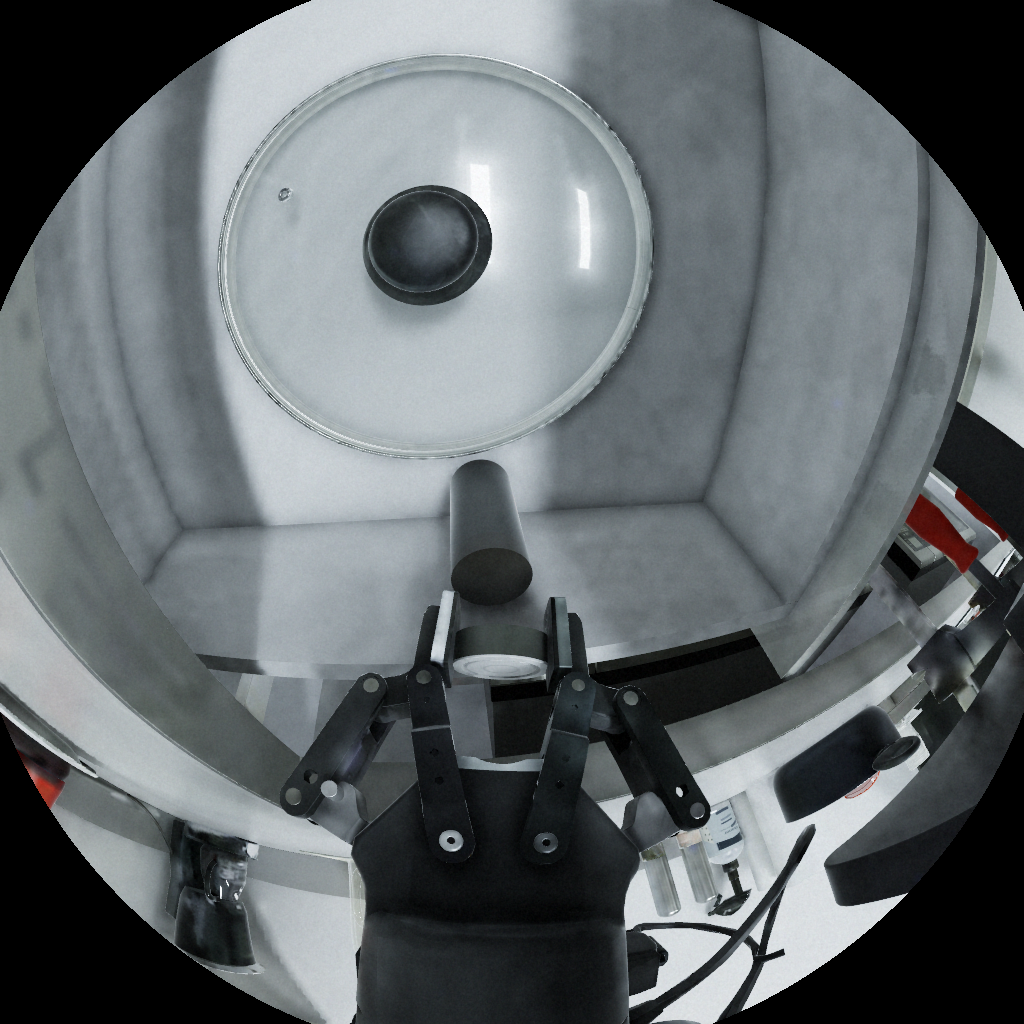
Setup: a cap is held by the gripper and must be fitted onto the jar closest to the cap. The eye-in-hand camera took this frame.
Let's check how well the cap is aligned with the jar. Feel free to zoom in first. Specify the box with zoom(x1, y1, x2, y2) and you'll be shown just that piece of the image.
zoom(390, 520, 630, 760)
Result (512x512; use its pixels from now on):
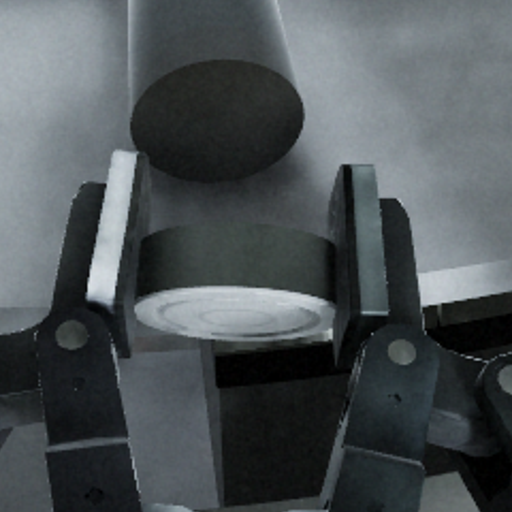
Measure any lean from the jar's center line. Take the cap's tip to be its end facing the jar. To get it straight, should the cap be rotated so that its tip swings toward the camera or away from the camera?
Away from the camera
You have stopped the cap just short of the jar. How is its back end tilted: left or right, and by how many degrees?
Left, 10°
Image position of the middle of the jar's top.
(217, 125)
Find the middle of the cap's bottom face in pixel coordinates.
(238, 257)
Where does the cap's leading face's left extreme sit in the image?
(137, 254)
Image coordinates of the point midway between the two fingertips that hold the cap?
(242, 175)
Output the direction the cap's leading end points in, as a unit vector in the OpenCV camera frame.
[0.02, -0.80, 0.61]
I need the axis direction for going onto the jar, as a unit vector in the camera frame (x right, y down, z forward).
[-0.14, -0.58, 0.80]
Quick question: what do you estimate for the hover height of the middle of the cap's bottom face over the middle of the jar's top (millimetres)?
37
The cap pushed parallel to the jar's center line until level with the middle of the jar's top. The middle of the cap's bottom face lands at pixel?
(219, 125)
